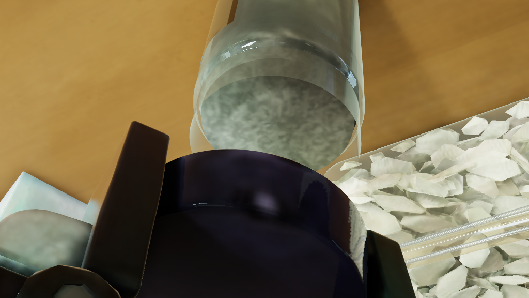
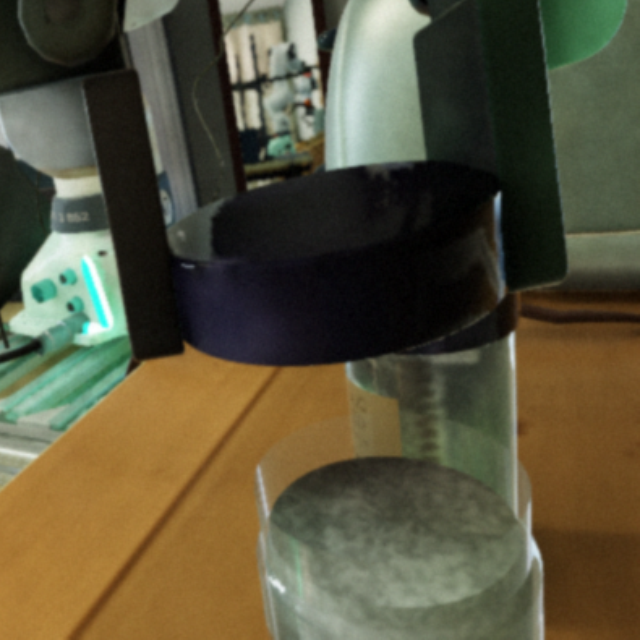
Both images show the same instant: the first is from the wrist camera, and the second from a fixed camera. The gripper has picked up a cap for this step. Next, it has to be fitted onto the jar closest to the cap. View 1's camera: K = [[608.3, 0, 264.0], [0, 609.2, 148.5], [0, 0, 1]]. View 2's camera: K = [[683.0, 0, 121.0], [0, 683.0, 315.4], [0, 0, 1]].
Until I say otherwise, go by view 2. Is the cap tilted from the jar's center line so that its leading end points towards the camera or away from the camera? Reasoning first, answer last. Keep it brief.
If it were straight, the cap would be seen about 70° from end-on
It's seen about 69° from end-on
Its tail end leans 70 - 69 = 1° towards the camera, so its leading end points away from the camera
Answer: away
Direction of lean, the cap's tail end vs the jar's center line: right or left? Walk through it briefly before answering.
Leading end at [330, 293]
10 mm back along its center line: [319, 226]
If it were straight, that would be at [322, 225]
The difference has a component of 3.5 px left
At about 7.62 px/mm, that's 3.5 / 7.62 = 0.5 mm
Its tail end leans asin(0.5 / 10) = 3° that way, so its leading end points right
Answer: left
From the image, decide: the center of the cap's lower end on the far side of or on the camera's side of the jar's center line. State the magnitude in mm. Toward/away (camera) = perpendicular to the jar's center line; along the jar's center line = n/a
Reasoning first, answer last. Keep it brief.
View 2: leading end at [330, 293], jar at [386, 520]
View 1: leading end at [247, 237], jar at [276, 123]
Let g be the gap along the axis, d the offset away from view 2's camera, and s the offset to the right in view 2
s ≈ -4.8 mm
In view 2 it looks 30.8 mm out along the axis: 0.79 g + 0.61 d + 0.02 s = 30.8
In view 1 it looks 21.9 mm out along the axis: 0.64 g - 0.58 d + 0.51 s = 21.9
Solving: g = 38.6 mm, d = 0.6 mm
Answer: 0.6 mm to the far side
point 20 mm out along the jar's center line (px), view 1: [270, 182]
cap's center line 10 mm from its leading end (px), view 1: [238, 281]
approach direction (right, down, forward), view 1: [0.08, -0.67, 0.74]
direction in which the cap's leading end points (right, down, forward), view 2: [0.25, 0.91, 0.34]
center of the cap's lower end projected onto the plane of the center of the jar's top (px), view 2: [354, 518]
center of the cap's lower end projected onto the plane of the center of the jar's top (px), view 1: [263, 110]
